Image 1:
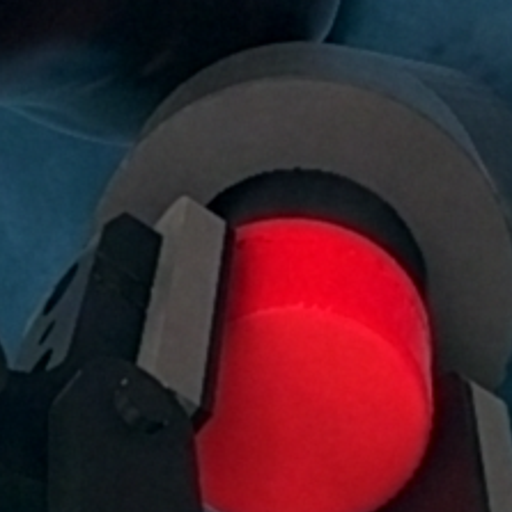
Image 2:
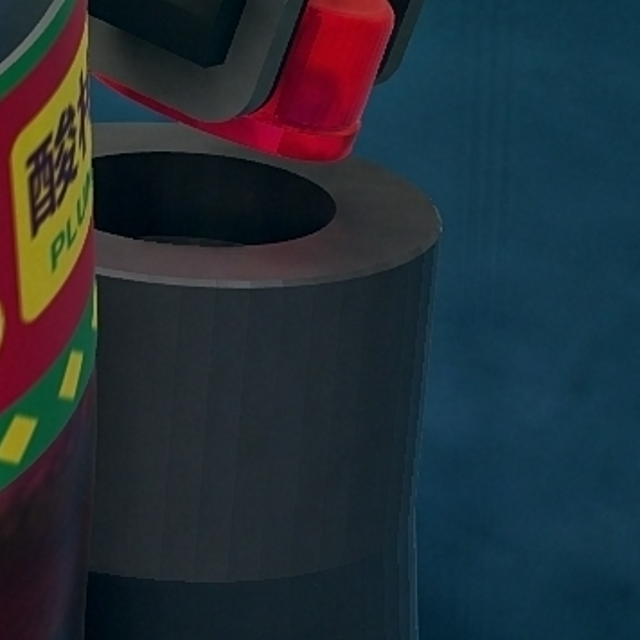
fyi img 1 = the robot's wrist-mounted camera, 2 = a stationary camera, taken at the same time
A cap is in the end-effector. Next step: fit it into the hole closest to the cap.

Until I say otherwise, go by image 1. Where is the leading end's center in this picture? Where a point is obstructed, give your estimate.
(294, 336)

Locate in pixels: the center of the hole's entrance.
(300, 296)

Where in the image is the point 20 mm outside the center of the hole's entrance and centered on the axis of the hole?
(298, 346)

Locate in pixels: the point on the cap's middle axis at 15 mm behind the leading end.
(289, 414)

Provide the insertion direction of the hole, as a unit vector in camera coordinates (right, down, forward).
[-0.01, -0.04, 1.00]

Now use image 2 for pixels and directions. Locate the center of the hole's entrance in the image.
(189, 197)

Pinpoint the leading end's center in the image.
(213, 101)

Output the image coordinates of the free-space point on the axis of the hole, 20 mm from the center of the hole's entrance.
(202, 17)

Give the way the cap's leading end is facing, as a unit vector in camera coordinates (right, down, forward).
[-0.35, 0.89, 0.28]

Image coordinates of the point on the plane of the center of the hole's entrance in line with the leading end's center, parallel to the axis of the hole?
(205, 199)

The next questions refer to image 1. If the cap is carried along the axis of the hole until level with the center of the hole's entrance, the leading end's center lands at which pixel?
(296, 309)

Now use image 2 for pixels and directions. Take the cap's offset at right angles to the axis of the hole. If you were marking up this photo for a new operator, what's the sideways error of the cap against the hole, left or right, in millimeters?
Right, 1.8 mm

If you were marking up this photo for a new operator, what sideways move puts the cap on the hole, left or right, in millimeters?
Left, 1.8 mm

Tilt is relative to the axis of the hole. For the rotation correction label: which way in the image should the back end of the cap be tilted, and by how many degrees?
Left, 15.7°

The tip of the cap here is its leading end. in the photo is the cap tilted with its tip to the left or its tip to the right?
left

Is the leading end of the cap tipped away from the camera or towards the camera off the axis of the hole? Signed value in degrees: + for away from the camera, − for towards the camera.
-2.5

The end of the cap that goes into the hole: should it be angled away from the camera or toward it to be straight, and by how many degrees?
Away from the camera, 2.5°

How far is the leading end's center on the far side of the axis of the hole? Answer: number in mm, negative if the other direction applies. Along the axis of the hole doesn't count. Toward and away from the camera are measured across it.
-0.1
